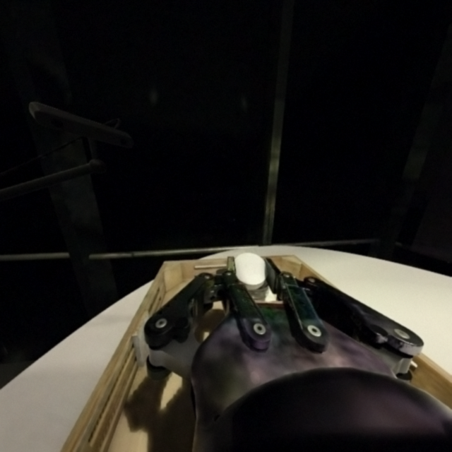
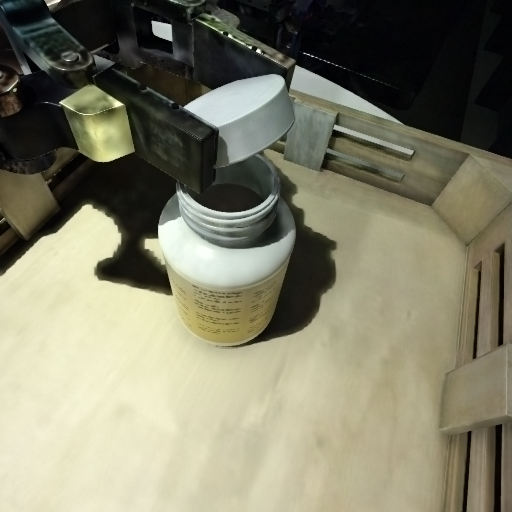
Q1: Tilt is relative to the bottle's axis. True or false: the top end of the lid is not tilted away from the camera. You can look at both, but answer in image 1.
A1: True
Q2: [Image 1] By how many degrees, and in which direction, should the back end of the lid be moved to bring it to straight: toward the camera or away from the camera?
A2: 27°, away from the camera
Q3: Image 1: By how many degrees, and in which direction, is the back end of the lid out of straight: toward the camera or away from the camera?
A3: 27°, toward the camera
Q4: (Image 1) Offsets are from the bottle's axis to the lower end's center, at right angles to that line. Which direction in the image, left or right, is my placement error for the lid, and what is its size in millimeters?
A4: Left, 7 mm
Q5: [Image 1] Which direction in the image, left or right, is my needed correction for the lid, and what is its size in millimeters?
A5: Right, 7 mm
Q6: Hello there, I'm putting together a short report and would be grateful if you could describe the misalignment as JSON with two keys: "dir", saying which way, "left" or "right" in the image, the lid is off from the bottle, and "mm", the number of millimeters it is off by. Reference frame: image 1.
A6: {"dir": "left", "mm": 7}
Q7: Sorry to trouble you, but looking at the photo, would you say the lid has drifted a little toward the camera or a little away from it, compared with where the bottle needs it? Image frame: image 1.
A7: toward
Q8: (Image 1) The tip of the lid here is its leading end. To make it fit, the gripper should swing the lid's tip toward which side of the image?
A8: Right
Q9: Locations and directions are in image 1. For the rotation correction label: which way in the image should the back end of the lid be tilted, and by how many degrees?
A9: Left, 7°
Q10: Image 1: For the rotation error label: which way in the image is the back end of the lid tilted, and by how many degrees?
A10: Right, 7°
